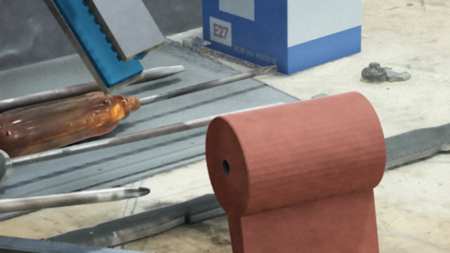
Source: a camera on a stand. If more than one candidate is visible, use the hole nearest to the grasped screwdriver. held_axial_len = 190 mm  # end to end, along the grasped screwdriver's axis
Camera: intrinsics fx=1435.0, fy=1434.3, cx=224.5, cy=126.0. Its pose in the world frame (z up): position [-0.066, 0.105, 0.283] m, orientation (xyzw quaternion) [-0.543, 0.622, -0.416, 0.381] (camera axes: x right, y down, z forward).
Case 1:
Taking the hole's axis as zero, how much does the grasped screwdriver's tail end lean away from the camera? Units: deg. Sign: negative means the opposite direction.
-1
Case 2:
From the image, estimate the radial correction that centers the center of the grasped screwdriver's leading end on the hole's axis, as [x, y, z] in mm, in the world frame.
[2.3, 0.8, 2.1]
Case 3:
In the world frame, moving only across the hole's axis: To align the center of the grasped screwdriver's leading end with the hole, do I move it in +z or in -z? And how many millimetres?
+z, 2.1 mm
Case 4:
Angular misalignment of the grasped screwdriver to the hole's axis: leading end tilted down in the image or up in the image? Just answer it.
Down
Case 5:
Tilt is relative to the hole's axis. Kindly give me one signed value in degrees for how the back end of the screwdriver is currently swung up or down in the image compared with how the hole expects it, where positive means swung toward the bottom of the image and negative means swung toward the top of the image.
-5°
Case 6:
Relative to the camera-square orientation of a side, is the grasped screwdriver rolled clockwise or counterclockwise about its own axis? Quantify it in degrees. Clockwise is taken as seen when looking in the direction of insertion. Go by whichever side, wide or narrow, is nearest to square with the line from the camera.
Hard to tell from this view: somewhere between 29 degrees clockwise and 5 degrees counterclockwise. A closer look or another angle would help.
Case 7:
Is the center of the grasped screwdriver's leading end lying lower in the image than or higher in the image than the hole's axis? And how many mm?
Lower, 2.9 mm
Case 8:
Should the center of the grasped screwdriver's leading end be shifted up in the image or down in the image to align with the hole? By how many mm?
Up, 2.9 mm
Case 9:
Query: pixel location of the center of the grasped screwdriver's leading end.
[150, 190]
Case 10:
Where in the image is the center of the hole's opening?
[226, 167]
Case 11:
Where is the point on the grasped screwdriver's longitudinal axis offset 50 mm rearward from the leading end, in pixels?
[22, 203]
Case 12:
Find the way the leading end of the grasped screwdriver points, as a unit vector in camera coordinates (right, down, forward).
[0.92, -0.08, 0.40]
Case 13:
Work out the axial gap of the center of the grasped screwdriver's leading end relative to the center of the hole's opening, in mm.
33.0 mm
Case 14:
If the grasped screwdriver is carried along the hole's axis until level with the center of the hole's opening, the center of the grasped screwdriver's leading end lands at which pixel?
[228, 174]
